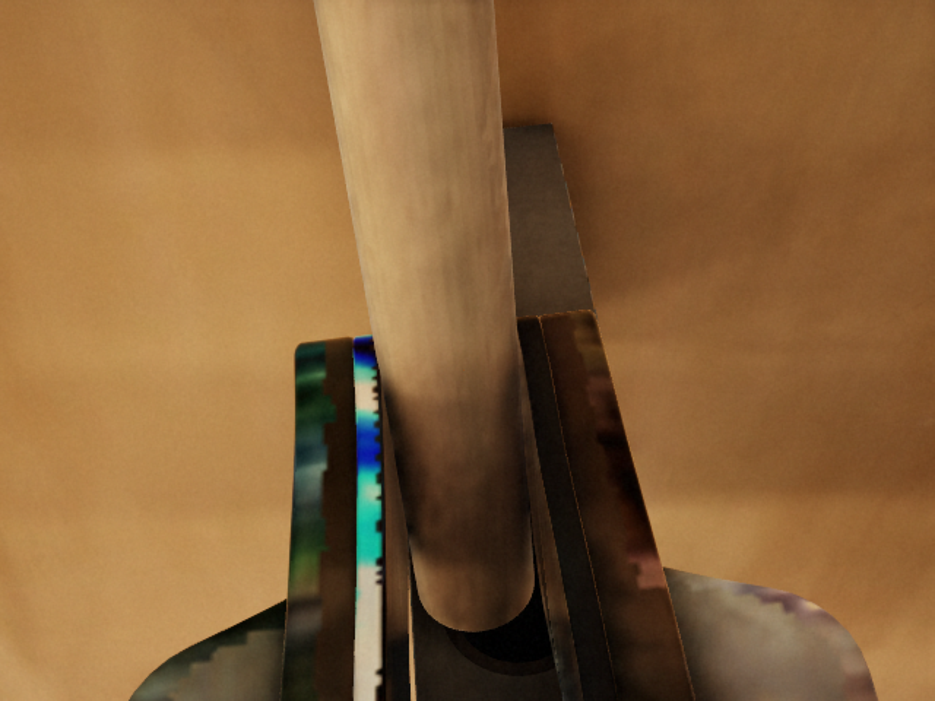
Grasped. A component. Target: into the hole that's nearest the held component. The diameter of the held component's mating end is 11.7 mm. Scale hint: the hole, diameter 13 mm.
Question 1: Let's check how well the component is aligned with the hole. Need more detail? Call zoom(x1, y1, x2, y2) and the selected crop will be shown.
zoom(190, 231, 660, 701)
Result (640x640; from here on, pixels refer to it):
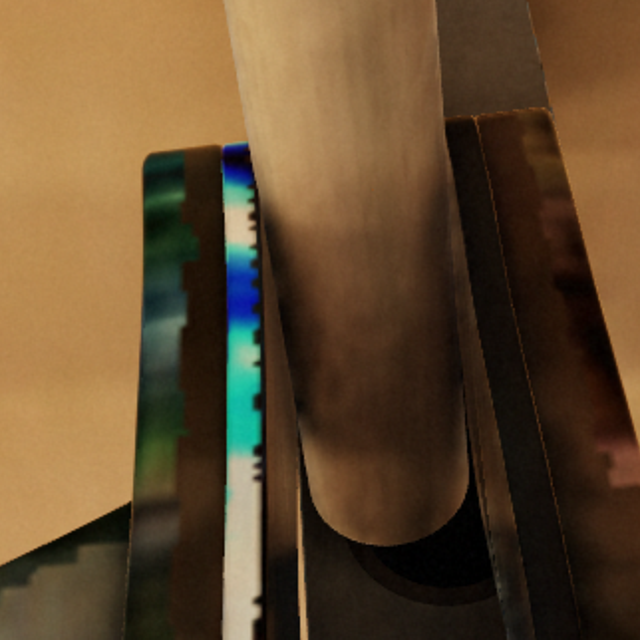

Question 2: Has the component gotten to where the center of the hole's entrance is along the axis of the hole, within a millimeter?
Yes

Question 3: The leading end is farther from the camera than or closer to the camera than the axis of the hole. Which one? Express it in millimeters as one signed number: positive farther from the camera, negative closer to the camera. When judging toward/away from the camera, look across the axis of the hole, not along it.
2

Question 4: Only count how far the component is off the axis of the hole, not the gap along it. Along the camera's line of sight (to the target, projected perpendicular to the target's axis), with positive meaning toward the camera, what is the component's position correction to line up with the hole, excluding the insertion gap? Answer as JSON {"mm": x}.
{"mm": 2}

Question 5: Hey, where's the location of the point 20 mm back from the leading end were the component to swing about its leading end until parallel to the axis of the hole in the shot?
(368, 324)

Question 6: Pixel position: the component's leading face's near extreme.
(395, 550)

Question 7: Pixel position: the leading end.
(389, 485)

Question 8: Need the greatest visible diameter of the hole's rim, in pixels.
178

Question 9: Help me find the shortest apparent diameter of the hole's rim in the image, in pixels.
160

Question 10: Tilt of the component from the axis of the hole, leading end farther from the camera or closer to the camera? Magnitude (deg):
9° closer

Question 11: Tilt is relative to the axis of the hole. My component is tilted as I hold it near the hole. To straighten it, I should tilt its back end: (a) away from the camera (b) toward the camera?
b

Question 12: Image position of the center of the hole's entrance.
(447, 504)

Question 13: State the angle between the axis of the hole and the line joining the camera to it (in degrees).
29

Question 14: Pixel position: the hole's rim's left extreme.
(358, 513)

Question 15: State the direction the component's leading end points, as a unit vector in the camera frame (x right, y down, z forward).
[0.08, 0.78, 0.62]

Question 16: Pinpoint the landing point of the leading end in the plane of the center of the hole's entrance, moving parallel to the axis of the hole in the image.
(390, 491)

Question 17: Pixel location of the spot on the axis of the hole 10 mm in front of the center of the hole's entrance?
(441, 431)
